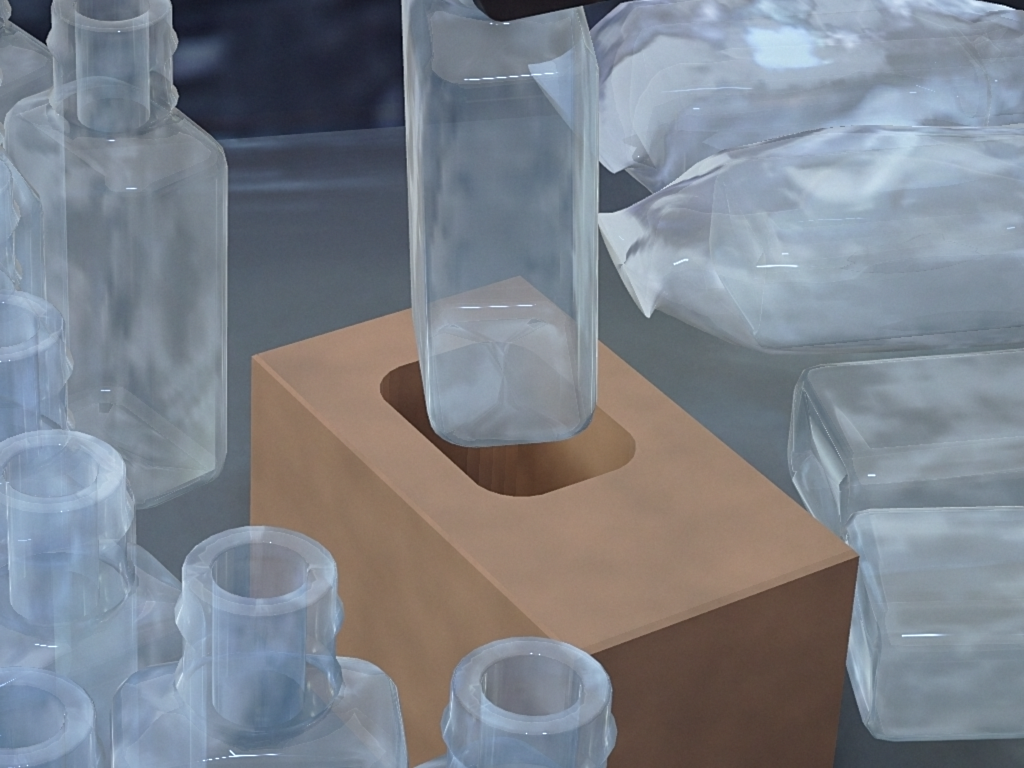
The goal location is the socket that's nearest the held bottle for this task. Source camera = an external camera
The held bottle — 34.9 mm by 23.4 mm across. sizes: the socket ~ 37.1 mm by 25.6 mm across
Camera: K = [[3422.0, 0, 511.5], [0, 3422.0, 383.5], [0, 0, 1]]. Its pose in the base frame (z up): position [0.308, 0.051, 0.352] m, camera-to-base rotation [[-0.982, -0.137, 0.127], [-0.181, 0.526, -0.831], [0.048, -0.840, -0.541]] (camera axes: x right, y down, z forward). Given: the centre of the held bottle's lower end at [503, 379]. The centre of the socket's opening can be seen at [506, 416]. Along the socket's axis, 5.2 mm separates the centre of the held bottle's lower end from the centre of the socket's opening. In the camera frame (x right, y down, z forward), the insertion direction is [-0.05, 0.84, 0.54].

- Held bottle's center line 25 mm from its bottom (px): [501, 231]
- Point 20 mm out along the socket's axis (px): [513, 295]
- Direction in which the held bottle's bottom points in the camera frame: [0.01, 0.81, 0.59]
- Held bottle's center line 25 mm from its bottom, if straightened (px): [511, 225]
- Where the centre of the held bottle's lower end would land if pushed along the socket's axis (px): [501, 410]
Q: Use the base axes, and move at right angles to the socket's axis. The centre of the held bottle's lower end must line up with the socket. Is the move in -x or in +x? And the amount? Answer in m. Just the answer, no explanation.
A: 0.0010 m -x
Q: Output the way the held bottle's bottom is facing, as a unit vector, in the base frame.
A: [-0.04, -0.07, -1.00]
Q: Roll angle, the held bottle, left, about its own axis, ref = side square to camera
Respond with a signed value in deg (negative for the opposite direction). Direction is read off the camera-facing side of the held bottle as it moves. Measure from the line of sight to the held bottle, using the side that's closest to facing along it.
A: -6
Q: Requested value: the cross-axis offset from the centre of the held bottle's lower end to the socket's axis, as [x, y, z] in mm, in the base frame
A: [-1.0, 1.3, 0.0]
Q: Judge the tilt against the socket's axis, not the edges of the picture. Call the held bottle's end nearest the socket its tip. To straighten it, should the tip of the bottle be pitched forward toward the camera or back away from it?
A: The tip should be pitched forward toward the camera.
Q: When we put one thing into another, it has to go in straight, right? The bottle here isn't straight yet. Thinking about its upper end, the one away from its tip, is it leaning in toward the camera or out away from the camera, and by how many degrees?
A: In toward the camera, 4 degrees.
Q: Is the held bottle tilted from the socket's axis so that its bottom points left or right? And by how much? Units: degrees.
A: 3° right
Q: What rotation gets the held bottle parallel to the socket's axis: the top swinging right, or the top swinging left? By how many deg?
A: 3° right
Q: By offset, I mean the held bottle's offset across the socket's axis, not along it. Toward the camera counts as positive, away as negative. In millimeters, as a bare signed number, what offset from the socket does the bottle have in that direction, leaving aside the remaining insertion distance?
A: -1.4
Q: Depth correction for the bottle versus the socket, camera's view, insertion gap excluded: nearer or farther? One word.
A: nearer
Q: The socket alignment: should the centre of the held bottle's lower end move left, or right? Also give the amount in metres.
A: 0.0008 m right
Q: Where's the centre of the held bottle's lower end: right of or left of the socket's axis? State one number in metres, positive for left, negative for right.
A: 0.0008
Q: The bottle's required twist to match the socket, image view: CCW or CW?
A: CCW
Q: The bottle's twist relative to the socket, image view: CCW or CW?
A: CW
